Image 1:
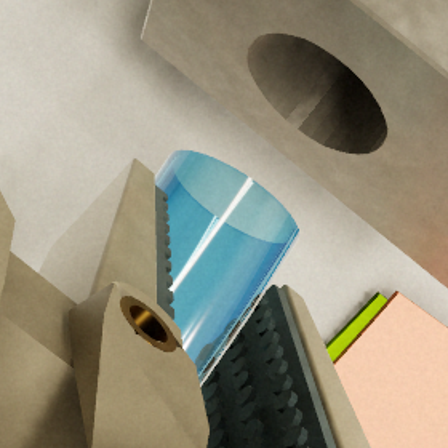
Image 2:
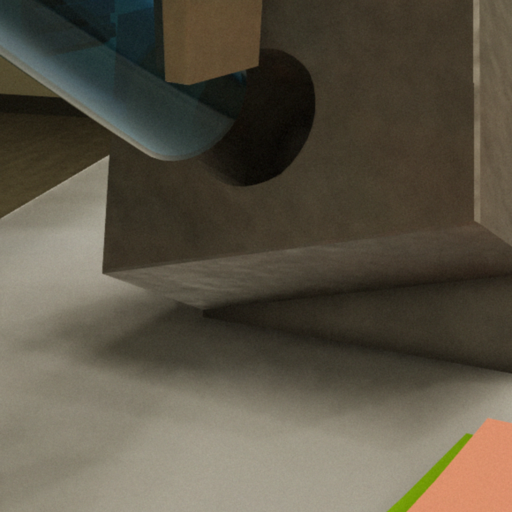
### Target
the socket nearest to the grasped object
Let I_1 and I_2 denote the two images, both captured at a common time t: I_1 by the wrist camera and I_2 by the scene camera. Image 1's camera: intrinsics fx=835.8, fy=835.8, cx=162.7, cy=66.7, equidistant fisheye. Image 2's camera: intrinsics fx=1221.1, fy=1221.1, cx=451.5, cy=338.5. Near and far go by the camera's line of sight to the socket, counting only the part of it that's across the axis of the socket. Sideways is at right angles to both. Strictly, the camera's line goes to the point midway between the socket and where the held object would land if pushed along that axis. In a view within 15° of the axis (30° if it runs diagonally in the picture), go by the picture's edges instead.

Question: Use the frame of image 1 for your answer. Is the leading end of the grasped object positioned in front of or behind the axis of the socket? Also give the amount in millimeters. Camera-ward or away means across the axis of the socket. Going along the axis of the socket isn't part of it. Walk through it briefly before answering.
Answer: Image 1: leading end at (232, 200), socket at (314, 96)
Image 2: leading end at (183, 93), socket at (252, 116)
Let g be the gap along the axis, d the offset away from image 1's camera, and s the offset to the right in image 1
s ≈ 0.1 mm
In image 1 it looks 21.7 mm out along the axis: 0.88 g + 0.48 d = 21.7
In image 2 it looks 12.5 mm out along the axis: 0.64 g - 0.46 d - 0.62 s = 12.5
Solving: g = 22.5 mm, d = 4.0 mm
=> 4.0 mm behind
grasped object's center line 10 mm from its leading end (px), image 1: (199, 248)
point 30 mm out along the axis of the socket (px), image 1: (208, 227)
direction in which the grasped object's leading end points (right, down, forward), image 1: [0.56, -0.72, 0.41]
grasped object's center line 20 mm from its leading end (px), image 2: (118, 45)
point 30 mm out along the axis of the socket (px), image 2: (157, 56)
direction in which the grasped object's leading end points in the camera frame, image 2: [0.32, 0.20, 0.92]
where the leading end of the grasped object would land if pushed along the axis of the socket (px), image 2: (252, 135)
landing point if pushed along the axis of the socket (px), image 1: (308, 105)
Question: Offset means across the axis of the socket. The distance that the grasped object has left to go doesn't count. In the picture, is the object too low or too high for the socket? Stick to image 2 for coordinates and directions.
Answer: It's too low in the picture.
